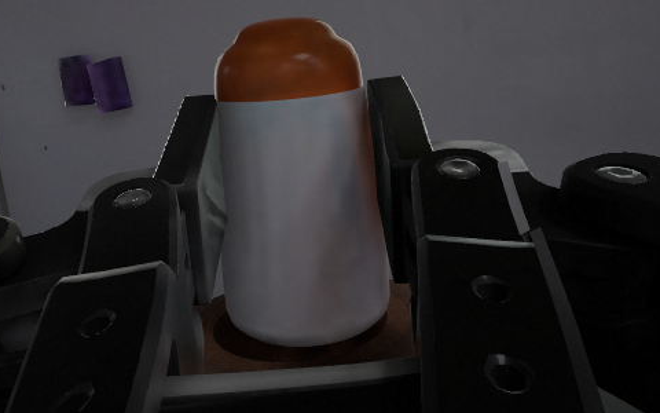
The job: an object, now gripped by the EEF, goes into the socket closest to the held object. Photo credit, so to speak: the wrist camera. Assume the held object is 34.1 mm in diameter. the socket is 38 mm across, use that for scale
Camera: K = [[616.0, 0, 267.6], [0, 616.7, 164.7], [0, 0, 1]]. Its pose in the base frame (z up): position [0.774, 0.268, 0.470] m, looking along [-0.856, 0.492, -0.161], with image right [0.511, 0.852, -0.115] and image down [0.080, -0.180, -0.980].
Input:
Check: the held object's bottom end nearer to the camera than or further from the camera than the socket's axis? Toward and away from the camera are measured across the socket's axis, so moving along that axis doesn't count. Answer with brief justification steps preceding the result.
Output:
Bottom at [308, 312], socket at [299, 319]
Gap along the axis ≈ 3.3 mm
Pushed straight in, it lands at [310, 327]
Its miss has a component of 9.0 px nearer to the camera
Scale that way ≈ 1.95 px/mm
Offset = 9.0 / 1.95 = 4.6 mm
Answer: Nearer
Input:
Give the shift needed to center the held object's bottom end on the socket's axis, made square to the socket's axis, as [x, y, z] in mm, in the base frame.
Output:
[-5.1, 0.6, 0.0]
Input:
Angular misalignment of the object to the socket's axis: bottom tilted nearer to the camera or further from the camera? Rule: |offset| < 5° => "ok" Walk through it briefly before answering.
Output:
If it were straight, the object would be seen about 67° from end-on
It's seen about 64° from end-on
Its rear end leans 67 - 64 = 3° nearer to the camera, so its bottom points further from the camera
Answer: ok
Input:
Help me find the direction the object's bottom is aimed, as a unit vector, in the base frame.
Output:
[-0.05, 0.01, -1.00]
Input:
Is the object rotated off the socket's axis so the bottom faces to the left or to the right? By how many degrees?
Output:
Left, 1°
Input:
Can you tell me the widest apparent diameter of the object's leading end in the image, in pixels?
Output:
153 px
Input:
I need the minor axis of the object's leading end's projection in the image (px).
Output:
69 px
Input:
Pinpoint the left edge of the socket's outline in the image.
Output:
[212, 328]
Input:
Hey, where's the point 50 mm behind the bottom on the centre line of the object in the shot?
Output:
[286, 74]
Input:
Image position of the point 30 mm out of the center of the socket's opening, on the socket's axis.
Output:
[284, 185]
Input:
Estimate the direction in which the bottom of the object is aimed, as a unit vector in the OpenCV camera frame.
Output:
[0.10, 0.97, 0.21]
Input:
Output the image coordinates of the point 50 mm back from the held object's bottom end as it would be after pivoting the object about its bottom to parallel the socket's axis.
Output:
[282, 74]
